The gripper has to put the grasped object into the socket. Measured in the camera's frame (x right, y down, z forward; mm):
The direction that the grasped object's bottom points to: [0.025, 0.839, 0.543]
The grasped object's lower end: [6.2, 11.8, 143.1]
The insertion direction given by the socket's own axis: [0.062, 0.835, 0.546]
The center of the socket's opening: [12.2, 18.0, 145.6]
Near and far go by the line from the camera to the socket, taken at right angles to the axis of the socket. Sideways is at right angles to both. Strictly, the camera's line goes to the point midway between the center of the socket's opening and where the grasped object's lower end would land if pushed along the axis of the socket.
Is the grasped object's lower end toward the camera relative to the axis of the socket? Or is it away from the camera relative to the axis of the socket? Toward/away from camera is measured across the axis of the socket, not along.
away

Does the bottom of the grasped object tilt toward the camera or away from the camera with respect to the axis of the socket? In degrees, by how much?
0°

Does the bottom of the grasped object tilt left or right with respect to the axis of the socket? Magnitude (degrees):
left, 2°

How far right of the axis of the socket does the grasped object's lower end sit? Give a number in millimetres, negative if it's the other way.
-5.7
